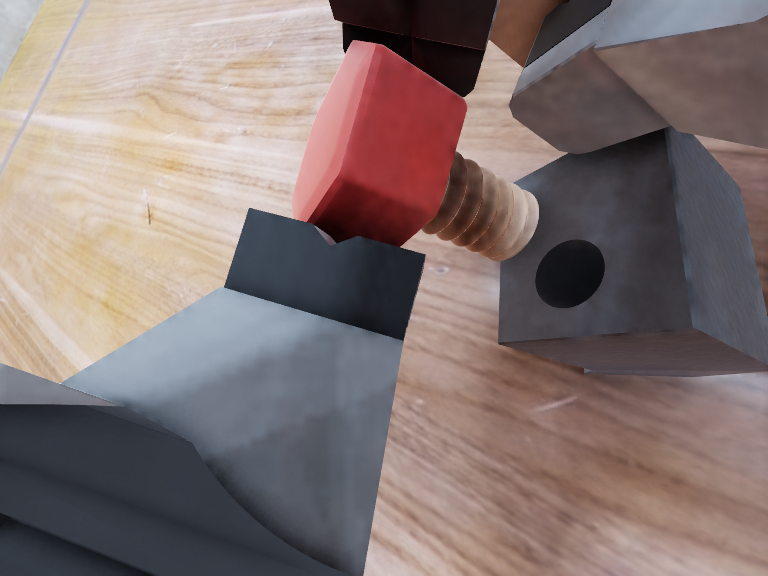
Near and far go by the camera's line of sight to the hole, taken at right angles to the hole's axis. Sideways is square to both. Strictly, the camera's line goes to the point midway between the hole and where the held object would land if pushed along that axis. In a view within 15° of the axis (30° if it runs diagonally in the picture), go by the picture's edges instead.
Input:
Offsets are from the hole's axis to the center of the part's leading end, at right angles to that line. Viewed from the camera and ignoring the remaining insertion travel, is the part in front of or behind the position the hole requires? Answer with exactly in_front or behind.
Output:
behind
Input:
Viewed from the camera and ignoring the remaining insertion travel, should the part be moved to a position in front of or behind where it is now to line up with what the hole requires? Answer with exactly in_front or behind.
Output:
in_front
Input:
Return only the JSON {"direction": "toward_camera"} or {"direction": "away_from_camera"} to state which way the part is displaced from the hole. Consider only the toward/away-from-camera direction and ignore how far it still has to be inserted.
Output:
{"direction": "away_from_camera"}
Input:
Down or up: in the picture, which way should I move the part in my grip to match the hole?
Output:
down
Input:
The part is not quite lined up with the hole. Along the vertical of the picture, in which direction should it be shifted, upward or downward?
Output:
Downward
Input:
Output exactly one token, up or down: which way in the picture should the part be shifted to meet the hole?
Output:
down
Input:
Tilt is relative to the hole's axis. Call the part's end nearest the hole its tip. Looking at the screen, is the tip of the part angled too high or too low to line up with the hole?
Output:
Too high
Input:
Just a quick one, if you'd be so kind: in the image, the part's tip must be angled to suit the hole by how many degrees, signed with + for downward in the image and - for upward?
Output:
+2°
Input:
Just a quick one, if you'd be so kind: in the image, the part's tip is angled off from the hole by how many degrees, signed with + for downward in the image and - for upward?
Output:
-2°
